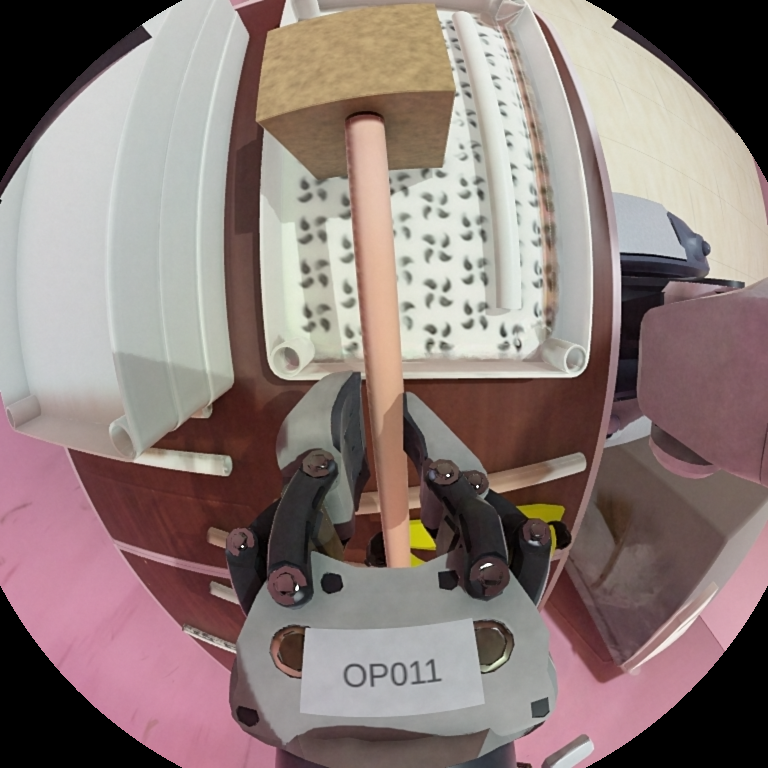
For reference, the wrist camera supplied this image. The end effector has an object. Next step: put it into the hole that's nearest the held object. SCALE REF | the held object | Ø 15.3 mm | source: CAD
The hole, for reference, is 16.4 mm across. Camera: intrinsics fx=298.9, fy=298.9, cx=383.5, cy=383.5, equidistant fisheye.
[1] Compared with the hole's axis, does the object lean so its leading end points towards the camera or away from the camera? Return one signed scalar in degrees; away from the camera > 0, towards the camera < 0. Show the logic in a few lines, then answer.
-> Leading end at [364, 123]
50 mm back along its center line: [373, 237]
If it were straight, that would be at [370, 235]
The difference has a component of 2.1 px away from the camera
At about 0.53 px/mm, that's 2.1 / 0.53 = 4.0 mm
Its rear end leans asin(4.0 / 50) = 5° that way, so its leading end points towards the camera
Answer: -5
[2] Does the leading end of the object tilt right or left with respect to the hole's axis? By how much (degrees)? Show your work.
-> Leading end at [364, 123]
50 mm back along its center line: [373, 237]
If it were straight, that would be at [370, 235]
The difference has a component of 2.4 px right
At about 2.7 px/mm, that's 2.4 / 2.7 = 0.9 mm
Its rear end leans asin(0.9 / 50) = 1° that way, so its leading end points left
Answer: left, 1°
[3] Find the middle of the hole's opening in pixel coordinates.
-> [364, 121]
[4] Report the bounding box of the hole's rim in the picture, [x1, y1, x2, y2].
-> [344, 110, 384, 130]
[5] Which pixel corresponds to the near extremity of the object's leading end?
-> [363, 114]
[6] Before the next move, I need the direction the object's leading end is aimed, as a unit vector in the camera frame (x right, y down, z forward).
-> [-0.07, -0.93, -0.36]
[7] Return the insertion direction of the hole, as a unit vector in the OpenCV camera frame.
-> [-0.06, -0.96, -0.28]
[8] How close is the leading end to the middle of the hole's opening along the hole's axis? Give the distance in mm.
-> 2.9 mm
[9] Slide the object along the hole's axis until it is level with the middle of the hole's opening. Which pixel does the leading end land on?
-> [363, 118]
